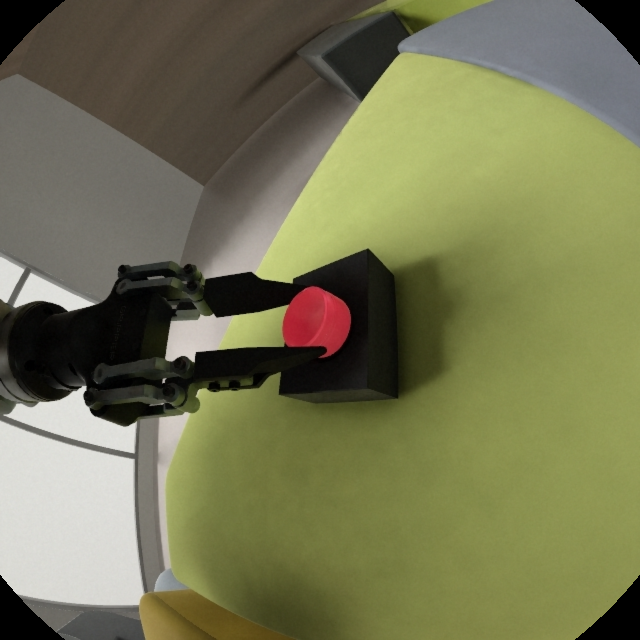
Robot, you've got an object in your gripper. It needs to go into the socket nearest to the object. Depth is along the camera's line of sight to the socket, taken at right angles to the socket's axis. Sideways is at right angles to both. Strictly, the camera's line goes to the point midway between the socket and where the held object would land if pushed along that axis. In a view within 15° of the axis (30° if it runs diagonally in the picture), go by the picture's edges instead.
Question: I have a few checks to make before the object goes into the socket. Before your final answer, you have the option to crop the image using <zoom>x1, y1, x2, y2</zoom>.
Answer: <zoom>280, 260, 410, 390</zoom>
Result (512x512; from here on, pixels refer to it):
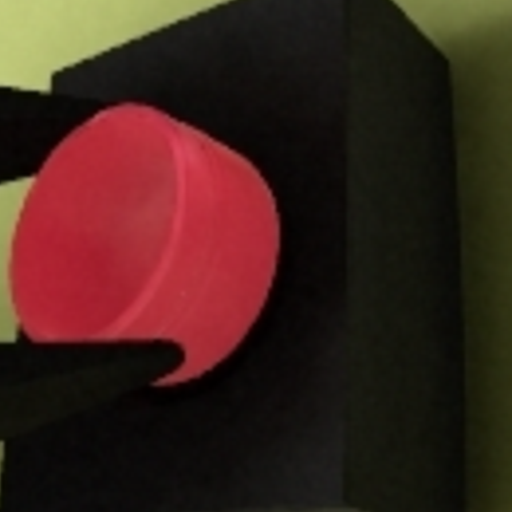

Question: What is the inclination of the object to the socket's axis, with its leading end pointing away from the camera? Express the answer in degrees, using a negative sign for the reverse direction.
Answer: -3

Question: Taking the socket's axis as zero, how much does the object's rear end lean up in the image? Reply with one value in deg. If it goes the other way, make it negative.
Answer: -4

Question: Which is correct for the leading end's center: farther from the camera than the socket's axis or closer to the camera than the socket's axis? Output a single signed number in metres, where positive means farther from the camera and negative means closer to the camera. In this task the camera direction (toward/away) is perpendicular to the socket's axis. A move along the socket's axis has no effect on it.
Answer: -0.003

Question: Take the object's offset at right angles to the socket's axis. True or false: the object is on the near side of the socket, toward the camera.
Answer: True

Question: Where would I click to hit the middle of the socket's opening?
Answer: [179, 276]

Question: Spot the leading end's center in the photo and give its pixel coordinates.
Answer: [192, 269]

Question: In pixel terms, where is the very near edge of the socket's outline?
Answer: [269, 326]

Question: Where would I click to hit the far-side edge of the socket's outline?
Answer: [103, 234]

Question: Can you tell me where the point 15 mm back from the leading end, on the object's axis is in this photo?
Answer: [108, 233]

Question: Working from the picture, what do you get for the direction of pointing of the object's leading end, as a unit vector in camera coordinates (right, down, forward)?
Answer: [0.70, 0.32, 0.64]

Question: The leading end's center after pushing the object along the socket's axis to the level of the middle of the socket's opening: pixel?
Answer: [198, 273]

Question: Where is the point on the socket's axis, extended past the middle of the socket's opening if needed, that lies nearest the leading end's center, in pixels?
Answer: [173, 273]

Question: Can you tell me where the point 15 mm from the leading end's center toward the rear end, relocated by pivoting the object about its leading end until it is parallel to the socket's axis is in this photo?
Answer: [116, 227]

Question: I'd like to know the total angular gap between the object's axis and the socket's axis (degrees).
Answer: 5°
